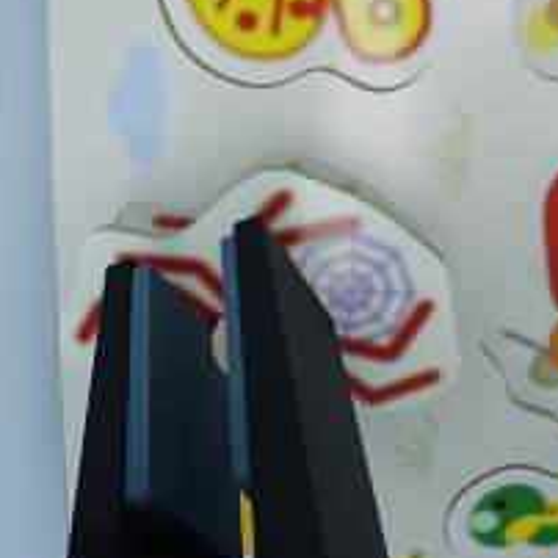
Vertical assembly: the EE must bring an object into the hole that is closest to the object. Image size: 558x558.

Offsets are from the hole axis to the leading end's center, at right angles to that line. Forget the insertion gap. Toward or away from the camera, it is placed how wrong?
Too much toward the camera

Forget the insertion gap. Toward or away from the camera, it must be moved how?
Away from the camera

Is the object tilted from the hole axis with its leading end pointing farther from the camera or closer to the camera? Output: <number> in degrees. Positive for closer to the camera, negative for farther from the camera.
-1

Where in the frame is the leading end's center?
[256, 339]

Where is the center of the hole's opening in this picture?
[263, 302]

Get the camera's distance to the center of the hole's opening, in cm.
18.8 cm

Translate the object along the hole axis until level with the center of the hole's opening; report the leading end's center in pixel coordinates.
[277, 277]

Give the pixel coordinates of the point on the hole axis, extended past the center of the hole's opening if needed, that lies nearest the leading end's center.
[240, 366]
